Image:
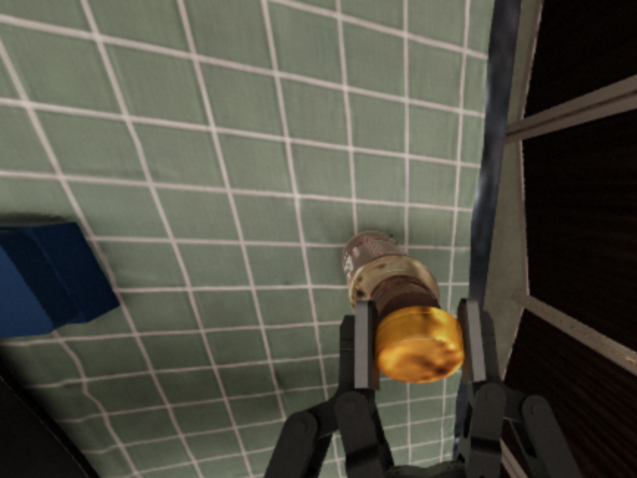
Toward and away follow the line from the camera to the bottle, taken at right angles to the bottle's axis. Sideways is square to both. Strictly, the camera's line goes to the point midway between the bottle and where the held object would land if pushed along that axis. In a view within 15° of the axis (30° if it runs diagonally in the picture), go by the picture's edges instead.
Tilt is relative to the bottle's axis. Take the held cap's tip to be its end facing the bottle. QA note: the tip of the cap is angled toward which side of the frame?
Right
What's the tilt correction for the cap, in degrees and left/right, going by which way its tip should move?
22° left
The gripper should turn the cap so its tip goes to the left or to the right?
So the tip goes to the left.
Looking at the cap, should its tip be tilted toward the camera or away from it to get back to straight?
away
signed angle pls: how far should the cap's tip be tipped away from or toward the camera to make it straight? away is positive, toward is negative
+22°
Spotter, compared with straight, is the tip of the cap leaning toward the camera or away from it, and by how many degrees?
Toward the camera, 22°
